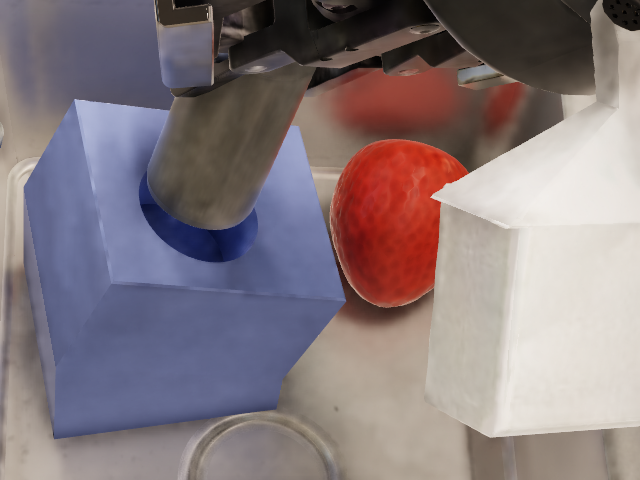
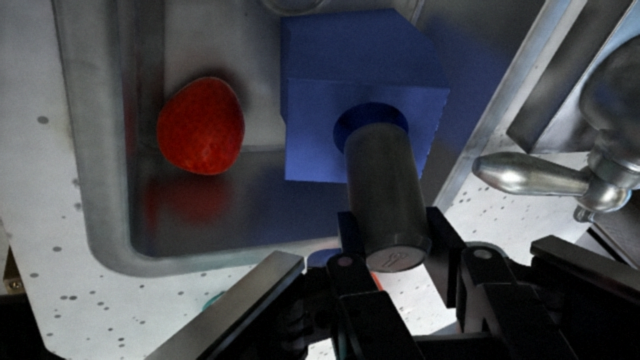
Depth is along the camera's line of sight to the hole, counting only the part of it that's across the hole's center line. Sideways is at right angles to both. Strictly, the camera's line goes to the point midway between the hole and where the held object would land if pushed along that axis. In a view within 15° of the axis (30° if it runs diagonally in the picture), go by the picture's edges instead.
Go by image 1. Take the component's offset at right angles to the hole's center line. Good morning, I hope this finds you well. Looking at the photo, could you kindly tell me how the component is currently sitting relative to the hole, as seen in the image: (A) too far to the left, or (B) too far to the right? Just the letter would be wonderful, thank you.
A
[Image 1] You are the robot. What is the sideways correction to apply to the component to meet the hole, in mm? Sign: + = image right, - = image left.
+2 mm
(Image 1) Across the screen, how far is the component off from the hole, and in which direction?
2 mm to the left
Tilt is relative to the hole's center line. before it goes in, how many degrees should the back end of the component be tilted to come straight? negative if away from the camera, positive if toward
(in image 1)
+6°
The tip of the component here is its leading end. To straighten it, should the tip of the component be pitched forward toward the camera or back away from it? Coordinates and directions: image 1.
The tip should be pitched back away from the camera.
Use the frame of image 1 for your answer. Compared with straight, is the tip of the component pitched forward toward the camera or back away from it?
The tip is pitched forward toward the camera.
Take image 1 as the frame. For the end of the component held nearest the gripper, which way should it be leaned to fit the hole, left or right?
right
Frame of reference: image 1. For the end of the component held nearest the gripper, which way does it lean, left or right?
left
